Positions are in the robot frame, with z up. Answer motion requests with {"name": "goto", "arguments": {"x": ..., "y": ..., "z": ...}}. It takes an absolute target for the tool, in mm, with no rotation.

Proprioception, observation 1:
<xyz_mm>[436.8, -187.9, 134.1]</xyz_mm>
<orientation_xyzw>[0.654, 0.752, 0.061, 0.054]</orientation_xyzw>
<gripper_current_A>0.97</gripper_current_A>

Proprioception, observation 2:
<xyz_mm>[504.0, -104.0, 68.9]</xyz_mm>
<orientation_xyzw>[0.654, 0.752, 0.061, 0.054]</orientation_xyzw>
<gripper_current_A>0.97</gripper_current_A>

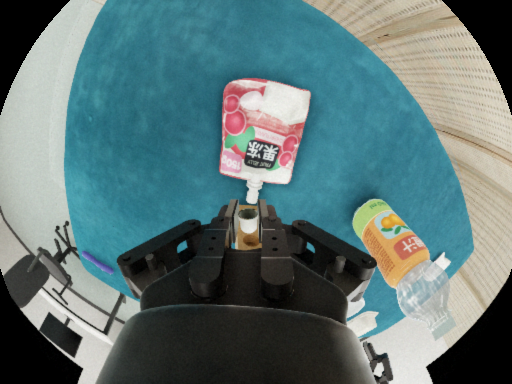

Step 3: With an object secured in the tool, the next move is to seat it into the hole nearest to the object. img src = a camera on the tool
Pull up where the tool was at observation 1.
[436.8, -187.9, 134.1]
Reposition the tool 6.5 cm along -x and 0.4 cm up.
{"name": "goto", "arguments": {"x": 439.0, "y": -104.0, "z": 72.9}}
